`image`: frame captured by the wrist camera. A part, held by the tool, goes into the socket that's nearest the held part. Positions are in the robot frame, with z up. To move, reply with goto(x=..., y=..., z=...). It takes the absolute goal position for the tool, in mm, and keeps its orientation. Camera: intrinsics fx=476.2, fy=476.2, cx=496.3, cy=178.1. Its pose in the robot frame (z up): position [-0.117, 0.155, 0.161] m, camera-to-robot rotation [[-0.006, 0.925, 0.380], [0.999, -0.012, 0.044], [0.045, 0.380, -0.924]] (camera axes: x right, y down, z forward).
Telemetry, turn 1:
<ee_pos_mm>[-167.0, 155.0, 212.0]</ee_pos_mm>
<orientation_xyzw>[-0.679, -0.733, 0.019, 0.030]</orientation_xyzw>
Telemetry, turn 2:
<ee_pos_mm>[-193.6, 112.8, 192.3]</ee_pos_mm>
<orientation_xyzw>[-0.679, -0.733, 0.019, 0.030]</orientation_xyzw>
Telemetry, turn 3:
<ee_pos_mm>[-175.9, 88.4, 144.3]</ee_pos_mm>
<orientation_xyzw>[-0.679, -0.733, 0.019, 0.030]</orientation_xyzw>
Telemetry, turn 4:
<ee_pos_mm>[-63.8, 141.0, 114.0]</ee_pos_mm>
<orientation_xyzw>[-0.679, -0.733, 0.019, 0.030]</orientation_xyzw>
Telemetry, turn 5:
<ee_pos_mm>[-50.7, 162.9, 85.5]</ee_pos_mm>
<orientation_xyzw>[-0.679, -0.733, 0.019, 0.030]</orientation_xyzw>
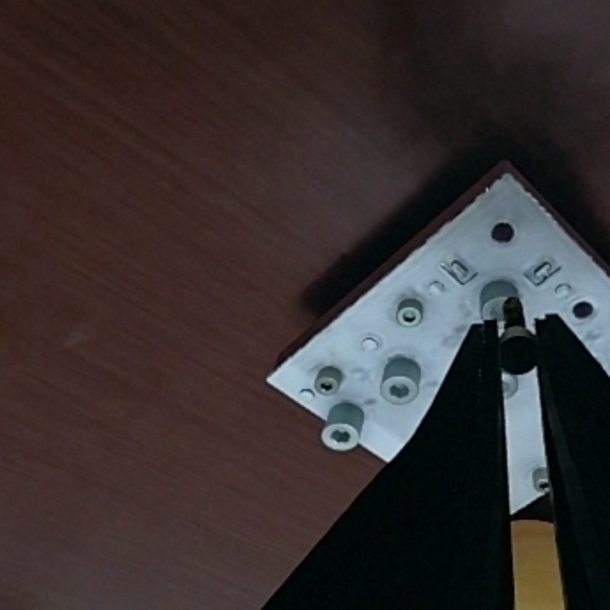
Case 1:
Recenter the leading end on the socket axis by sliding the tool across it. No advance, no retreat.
goto(x=-53.9, y=162.2, z=85.5)
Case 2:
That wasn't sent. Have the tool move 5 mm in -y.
goto(x=-50.7, y=157.9, z=85.5)
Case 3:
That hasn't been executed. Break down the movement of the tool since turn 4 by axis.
[13.1, 21.9, -28.5]
